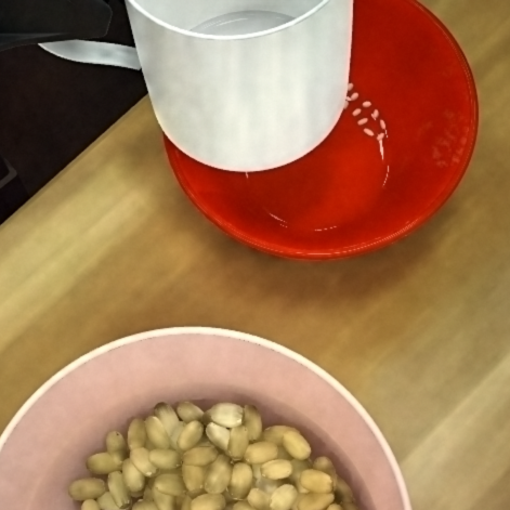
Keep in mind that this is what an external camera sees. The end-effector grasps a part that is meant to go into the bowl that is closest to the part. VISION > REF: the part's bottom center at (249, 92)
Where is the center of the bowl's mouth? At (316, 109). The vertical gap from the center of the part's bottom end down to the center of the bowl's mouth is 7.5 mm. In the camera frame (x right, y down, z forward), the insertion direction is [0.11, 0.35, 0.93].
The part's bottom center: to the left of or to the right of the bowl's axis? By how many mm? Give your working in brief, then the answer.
Bottom at (249, 92), bowl at (316, 109)
Gap along the axis ≈ 7.5 mm
Pushed straight in, it lands at (250, 102)
Its miss has a component of 65.6 px to the left
Scale that way ≈ 2.86 px/mm
Offset = 65.6 / 2.86 = 22.9 mm
Answer: 22.9 mm left
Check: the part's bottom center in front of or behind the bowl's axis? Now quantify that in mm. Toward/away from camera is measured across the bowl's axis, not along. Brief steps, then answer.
Bottom at (249, 92), bowl at (316, 109)
Gap along the axis ≈ 7.5 mm
Pushed straight in, it lands at (250, 102)
Its miss has a component of 10.8 px away from the viewer
Scale that way ≈ 2.54 px/mm
Offset = 10.8 / 2.54 = 4.3 mm
Answer: 4.3 mm behind
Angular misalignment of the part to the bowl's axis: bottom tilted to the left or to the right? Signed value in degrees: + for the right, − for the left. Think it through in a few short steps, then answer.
Bottom at (249, 92)
50 mm back along its center line: (240, 1)
If it were straight, that would be at (241, 14)
The difference has a component of 1.3 px to the left
At about 3.23 px/mm, that's 1.3 / 3.23 = 0.4 mm
Its top leans asin(0.4 / 50) = 0° that way
Answer: 0
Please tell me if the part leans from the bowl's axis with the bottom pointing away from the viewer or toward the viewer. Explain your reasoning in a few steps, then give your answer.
Bottom at (249, 92)
50 mm back along its center line: (240, 1)
If it were straight, that would be at (241, 14)
The difference has a component of 14.0 px away from the viewer
At about 2.79 px/mm, that's 14.0 / 2.79 = 5.0 mm
Its top leans asin(5.0 / 50) = 6° that way, so its bottom points toward the viewer
Answer: toward
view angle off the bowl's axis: 28 degrees
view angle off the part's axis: 34 degrees
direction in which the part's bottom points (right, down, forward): [0.11, 0.44, 0.89]
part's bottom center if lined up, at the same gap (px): (316, 99)
